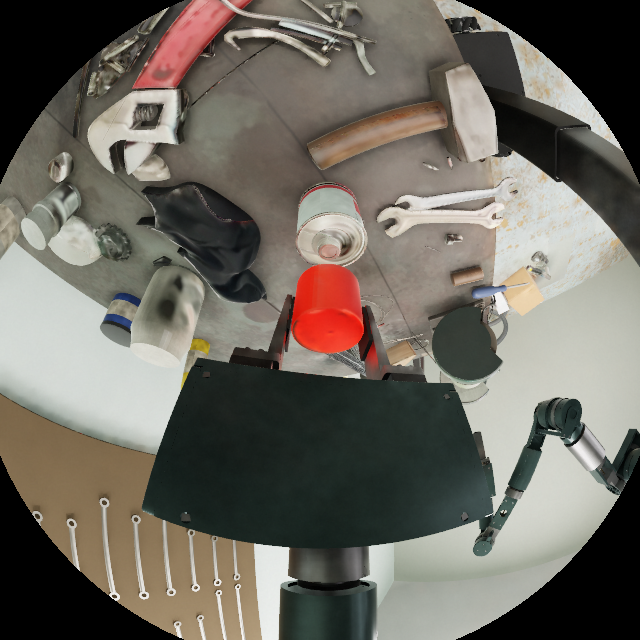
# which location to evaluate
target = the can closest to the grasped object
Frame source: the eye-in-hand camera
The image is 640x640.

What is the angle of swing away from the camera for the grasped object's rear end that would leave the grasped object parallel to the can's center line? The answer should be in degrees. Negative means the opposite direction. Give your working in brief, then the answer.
If it were straight, the grasped object would be seen about 49° from end-on
It's seen about 40° from end-on
Its rear end leans 49 - 40 = 9° nearer to the camera, so its leading end points further from the camera
So: 9

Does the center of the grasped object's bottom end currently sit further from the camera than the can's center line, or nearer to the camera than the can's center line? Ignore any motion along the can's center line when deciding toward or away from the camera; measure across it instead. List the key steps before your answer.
Leading end at [328, 289], can at [329, 252]
Gap along the axis ≈ 34.2 mm
Pushed straight on, it lands at [326, 263]
Its miss has a component of 11.1 px further from the camera
Scale that way ≈ 0.76 px/mm
Offset = 11.1 / 0.76 = 14.6 mm
So: further
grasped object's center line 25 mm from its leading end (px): [327, 308]
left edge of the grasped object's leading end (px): [297, 290]
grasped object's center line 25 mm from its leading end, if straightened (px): [329, 311]
